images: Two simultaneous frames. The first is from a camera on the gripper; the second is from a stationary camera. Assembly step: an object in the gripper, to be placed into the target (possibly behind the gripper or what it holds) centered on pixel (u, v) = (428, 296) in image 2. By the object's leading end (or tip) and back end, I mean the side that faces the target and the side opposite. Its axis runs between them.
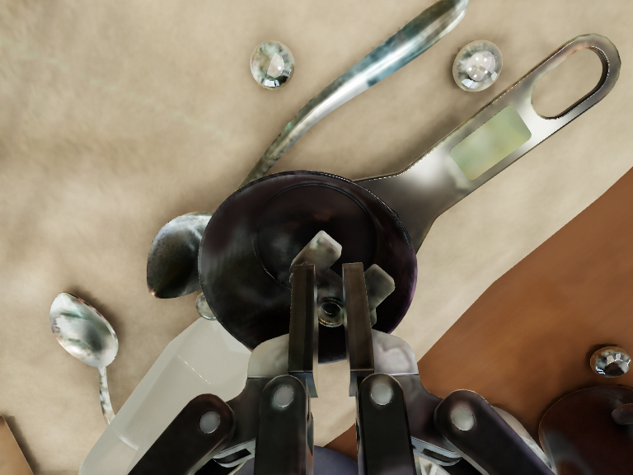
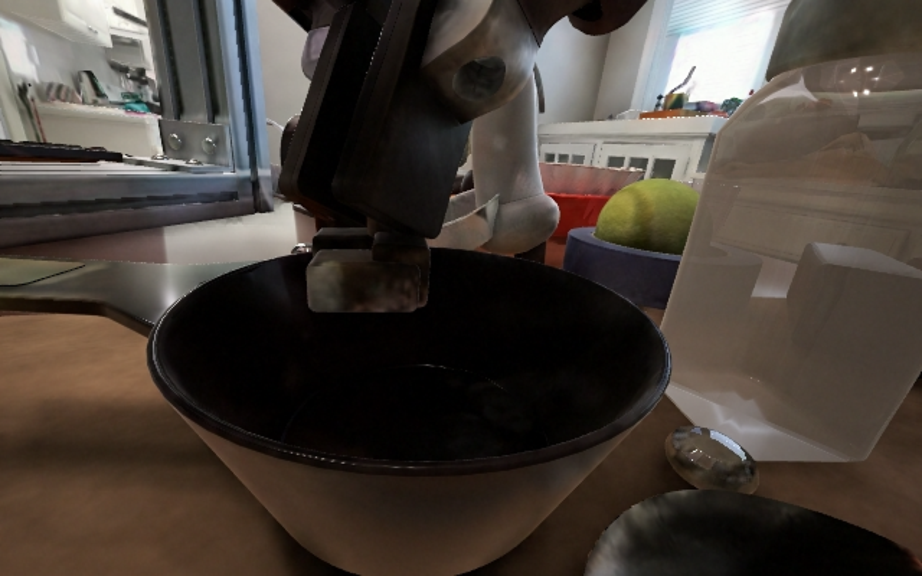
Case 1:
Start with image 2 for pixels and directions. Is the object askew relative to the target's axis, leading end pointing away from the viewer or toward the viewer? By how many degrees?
0 degrees
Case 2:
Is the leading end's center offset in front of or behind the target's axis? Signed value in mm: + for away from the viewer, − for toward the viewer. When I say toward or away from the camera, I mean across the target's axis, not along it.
9.1
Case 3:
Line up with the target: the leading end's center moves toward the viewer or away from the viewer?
toward
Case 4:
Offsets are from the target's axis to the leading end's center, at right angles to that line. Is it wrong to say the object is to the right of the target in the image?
Yes
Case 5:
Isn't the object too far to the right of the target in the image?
No
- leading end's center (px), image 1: (344, 273)
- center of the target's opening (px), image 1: (305, 279)
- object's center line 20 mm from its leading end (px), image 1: (342, 301)
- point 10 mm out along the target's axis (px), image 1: (302, 292)
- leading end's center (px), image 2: (366, 277)
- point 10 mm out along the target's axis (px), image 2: (431, 250)
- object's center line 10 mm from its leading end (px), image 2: (366, 234)
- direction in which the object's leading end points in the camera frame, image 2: [-0.10, 0.93, 0.34]
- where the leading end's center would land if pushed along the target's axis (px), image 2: (366, 280)
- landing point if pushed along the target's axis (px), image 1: (344, 273)
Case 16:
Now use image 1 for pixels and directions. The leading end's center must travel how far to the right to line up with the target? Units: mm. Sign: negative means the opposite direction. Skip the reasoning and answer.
-15.3
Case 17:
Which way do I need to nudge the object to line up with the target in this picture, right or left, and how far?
Left, 15.3 mm
